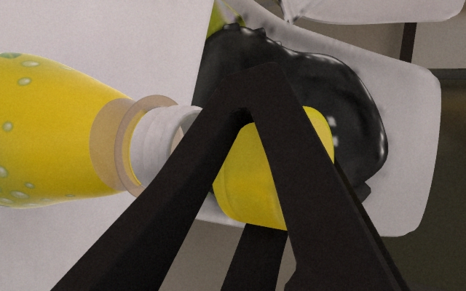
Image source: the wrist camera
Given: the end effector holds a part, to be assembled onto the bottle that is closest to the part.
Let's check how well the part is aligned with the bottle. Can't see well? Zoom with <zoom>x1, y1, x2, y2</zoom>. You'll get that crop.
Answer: <zoom>90, 50, 320, 280</zoom>
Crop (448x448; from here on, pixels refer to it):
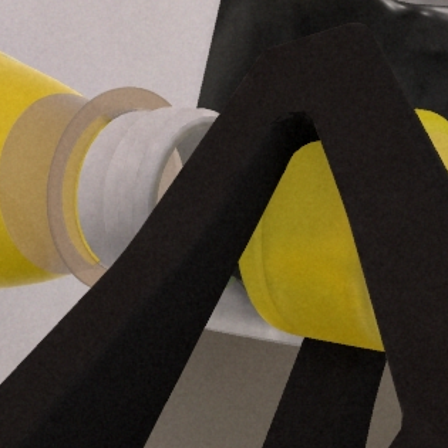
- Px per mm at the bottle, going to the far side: 4.3

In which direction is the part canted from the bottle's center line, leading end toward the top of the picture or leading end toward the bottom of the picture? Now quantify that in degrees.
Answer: 1.3 degrees up
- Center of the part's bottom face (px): (307, 215)
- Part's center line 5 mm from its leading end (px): (339, 220)
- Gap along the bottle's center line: 0.0193 m
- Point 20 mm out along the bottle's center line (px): (322, 215)

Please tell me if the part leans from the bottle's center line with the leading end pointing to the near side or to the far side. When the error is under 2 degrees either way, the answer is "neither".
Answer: neither
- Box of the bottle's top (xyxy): [146, 113, 259, 287]
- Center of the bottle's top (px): (207, 200)

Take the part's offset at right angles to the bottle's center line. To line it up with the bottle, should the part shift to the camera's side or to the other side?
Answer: the other side

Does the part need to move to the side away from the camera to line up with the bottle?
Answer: Yes
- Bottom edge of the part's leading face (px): (290, 331)
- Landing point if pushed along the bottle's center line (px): (196, 201)

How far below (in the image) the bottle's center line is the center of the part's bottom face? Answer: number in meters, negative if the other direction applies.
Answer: 0.0002
